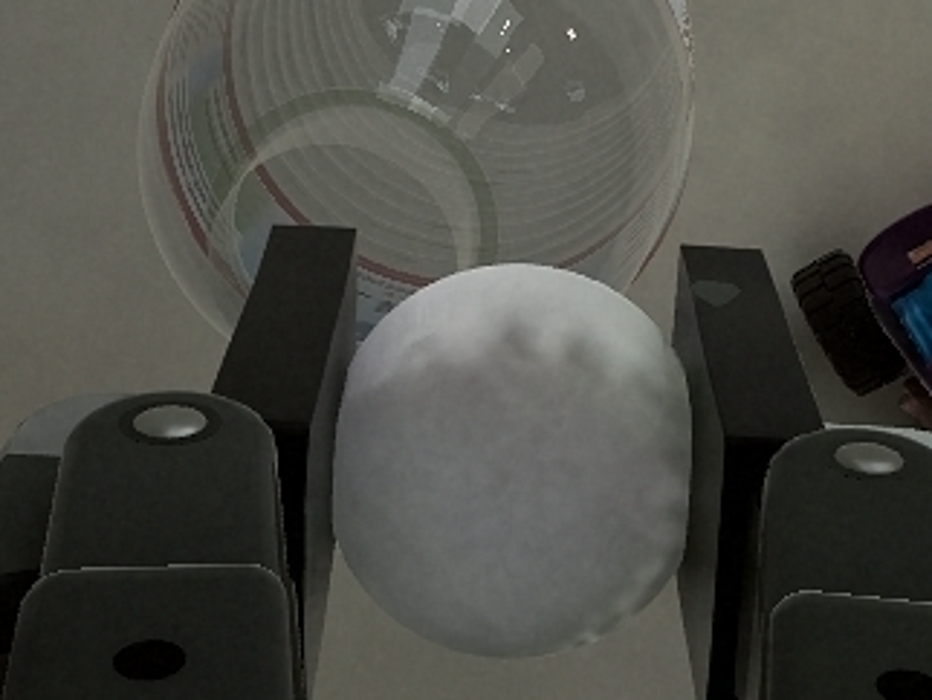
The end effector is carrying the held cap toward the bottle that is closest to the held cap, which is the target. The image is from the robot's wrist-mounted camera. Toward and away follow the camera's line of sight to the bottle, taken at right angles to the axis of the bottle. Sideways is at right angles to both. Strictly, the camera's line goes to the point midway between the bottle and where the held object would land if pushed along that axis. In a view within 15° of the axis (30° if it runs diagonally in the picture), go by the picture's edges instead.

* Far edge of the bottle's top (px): [292, 376]
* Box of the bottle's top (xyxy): [206, 143, 457, 384]
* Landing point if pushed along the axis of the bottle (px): [536, 338]
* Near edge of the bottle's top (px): [374, 151]
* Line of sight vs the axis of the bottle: 21°
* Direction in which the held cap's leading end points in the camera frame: [-0.06, -0.22, 0.97]
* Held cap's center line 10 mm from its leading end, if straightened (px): [504, 488]
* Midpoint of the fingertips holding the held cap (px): [519, 362]
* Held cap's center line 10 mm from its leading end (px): [515, 488]
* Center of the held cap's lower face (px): [516, 434]
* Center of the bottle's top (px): [332, 265]
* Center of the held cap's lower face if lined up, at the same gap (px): [283, 351]
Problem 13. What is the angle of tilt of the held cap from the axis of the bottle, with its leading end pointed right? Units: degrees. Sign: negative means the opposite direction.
-4
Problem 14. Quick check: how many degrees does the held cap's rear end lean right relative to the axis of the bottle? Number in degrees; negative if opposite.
4
